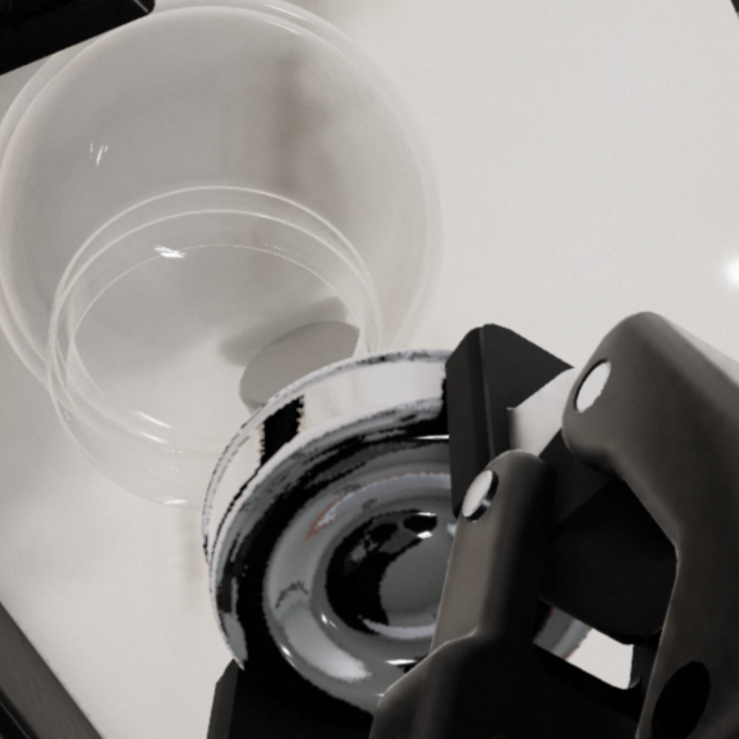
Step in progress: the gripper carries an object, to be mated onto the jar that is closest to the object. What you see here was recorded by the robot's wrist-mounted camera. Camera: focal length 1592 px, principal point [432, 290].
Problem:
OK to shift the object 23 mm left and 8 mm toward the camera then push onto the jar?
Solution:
Yes. It's already straight, so go ahead.
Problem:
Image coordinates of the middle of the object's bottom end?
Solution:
[403, 517]
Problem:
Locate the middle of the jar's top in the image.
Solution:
[220, 381]
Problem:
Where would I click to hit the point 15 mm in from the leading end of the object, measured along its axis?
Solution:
[418, 590]
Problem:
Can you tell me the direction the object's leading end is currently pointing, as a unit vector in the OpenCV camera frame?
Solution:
[-0.14, -0.48, 0.87]
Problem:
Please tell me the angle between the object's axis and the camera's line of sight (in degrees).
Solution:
38 degrees
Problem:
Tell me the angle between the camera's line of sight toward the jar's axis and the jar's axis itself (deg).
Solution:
33 degrees
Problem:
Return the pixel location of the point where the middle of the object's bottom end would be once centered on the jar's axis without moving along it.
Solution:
[222, 490]
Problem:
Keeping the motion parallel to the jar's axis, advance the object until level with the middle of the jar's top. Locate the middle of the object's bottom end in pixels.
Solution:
[383, 408]
